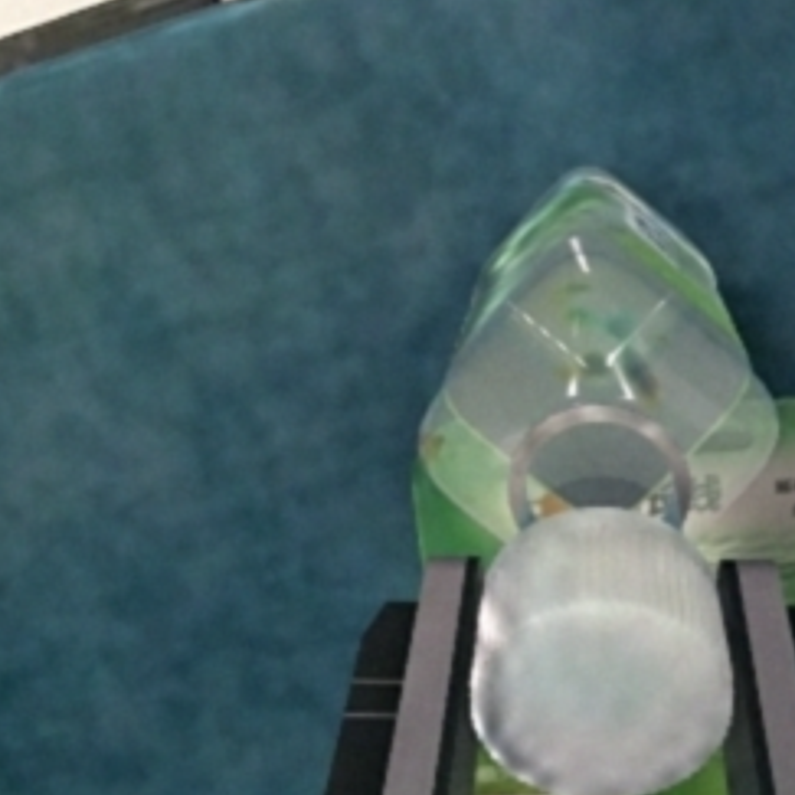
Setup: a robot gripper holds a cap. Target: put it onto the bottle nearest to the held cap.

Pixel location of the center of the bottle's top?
(599, 492)
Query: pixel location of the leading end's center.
(599, 603)
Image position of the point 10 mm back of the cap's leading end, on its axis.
(600, 661)
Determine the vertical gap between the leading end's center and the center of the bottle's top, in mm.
36.5
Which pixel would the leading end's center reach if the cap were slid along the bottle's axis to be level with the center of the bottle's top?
(596, 475)
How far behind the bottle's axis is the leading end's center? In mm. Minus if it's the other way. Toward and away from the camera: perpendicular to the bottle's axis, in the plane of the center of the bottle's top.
-3.2
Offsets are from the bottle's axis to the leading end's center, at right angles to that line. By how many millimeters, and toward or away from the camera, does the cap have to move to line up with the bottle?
3.2 mm away from the camera.
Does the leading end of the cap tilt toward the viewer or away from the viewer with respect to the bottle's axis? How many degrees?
8.7° toward
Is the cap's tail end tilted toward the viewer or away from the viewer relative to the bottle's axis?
Away
